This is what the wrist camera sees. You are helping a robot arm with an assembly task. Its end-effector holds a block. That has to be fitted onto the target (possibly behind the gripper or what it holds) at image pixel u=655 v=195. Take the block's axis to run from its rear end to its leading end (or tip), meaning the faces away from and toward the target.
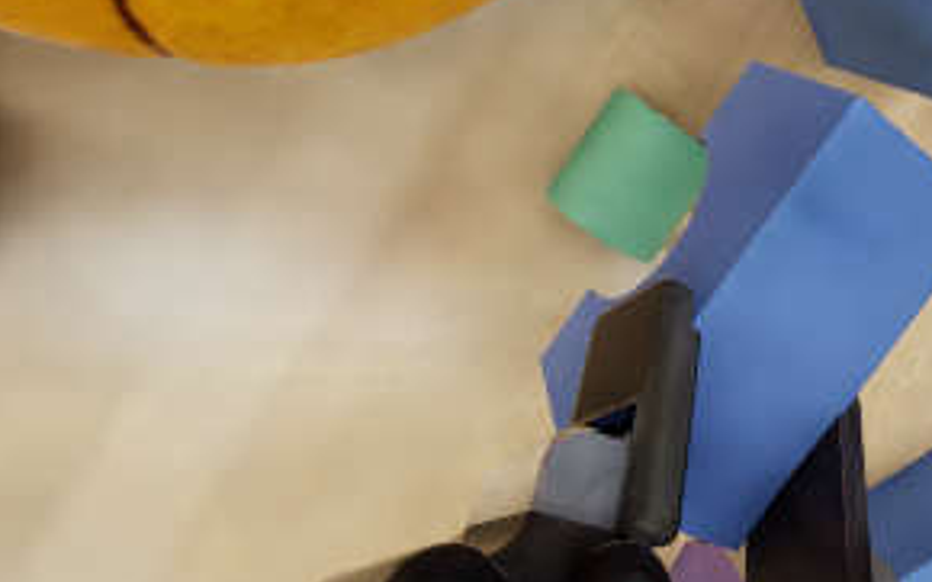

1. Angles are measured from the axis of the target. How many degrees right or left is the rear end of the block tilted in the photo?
3° left.
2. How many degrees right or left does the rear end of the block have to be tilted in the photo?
3° right.
